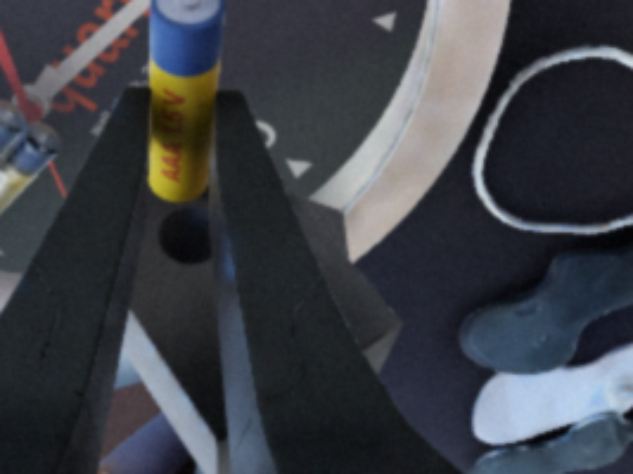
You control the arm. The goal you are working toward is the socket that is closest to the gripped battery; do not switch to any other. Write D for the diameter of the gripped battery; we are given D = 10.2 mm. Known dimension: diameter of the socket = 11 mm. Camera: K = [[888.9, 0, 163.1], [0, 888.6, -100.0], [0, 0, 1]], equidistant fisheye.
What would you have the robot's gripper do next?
Swing the gripped battery's back end 4.4° left and 3.5° closer to the camera, pivoting on its leading end. Shift the gripped battery 1 mm right and 10 mm closer to the camera. Then guide it straight in.
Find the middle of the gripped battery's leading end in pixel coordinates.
x=178, y=179
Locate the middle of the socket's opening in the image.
x=191, y=235
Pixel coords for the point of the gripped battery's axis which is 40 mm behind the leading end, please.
x=187, y=17
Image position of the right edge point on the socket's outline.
x=224, y=232
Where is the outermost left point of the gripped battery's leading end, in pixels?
x=148, y=179
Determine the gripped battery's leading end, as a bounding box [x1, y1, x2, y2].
[148, 155, 208, 204]
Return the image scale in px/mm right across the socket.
6.0
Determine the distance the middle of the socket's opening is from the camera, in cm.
15.2 cm
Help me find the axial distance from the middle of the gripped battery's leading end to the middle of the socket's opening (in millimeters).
3 mm
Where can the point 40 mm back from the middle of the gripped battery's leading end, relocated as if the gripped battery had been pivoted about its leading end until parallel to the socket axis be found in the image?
x=166, y=31
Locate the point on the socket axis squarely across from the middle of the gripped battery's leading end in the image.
x=190, y=227
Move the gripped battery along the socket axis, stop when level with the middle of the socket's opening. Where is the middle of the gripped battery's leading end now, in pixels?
x=179, y=186
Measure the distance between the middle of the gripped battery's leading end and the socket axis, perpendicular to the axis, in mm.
10 mm
